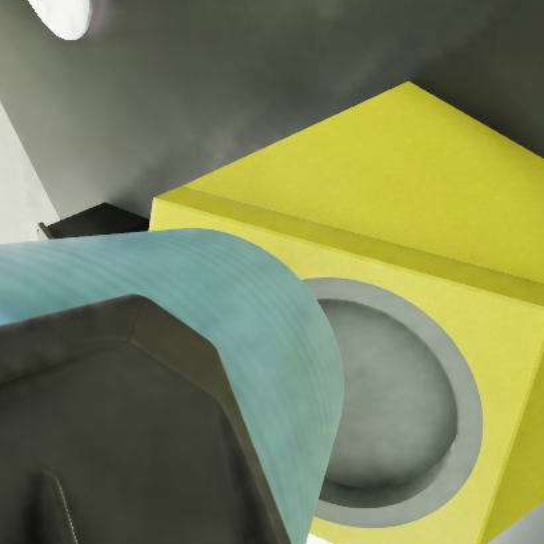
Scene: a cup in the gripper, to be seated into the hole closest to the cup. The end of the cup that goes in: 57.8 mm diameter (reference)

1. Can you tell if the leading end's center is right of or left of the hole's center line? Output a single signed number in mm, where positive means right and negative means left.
-13.7
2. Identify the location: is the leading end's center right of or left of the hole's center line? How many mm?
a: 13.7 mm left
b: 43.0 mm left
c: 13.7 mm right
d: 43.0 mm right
a
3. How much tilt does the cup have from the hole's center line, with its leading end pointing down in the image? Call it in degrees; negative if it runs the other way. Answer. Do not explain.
2
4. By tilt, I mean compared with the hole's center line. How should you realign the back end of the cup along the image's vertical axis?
Tilt it down
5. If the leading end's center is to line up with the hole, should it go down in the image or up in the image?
Down
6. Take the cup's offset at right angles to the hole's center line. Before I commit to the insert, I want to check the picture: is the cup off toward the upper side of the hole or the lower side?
It's off toward the upper side in the picture.
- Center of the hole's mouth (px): (339, 405)
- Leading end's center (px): (206, 363)
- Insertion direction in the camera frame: [0.46, -0.21, 0.86]
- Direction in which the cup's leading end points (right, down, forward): [0.48, -0.18, 0.86]
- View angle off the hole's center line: 29 deg
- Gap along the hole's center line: 57.6 mm
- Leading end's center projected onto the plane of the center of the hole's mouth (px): (294, 282)
